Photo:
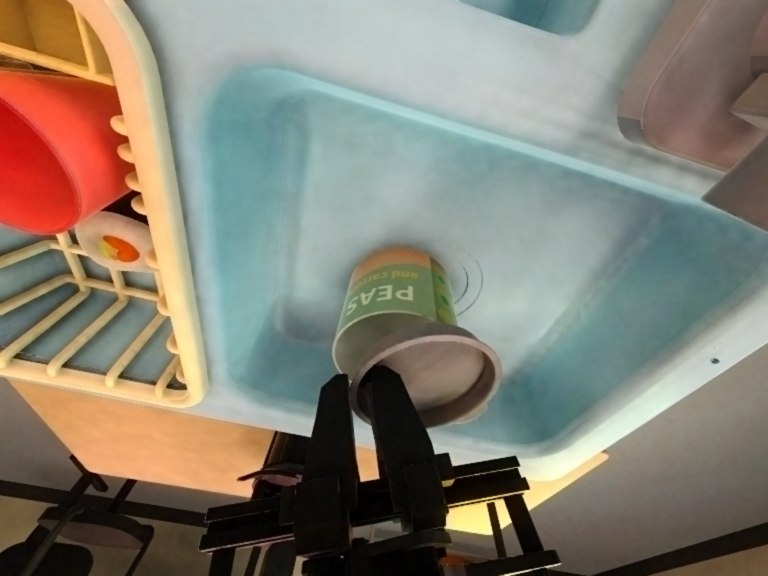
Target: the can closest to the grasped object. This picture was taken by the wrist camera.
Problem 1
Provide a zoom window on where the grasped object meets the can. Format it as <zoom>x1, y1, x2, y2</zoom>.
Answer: <zoom>290, 150, 560, 420</zoom>
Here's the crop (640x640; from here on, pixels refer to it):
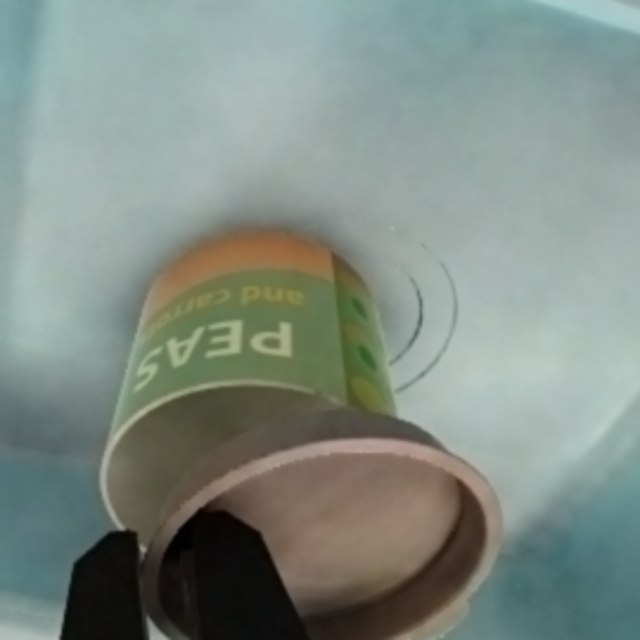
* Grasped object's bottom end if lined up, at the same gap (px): [251, 528]
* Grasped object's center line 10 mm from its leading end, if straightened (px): [312, 570]
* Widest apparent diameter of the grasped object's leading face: 311 px
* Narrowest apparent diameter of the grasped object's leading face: 196 px
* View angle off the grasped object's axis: 53.1°
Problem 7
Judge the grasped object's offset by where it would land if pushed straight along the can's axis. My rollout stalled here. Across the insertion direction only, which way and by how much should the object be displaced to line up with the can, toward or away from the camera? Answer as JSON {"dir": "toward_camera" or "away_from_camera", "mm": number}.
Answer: {"dir": "away_from_camera", "mm": 1.4}
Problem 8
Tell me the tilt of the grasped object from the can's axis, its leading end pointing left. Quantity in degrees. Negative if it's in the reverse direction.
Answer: 11.3
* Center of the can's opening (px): [252, 496]
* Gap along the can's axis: 7.8 mm
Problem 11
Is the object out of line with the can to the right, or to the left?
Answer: right
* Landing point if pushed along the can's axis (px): [309, 493]
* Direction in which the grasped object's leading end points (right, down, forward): [-0.13, -0.58, 0.80]
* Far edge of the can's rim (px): [256, 584]
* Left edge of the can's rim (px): [106, 494]
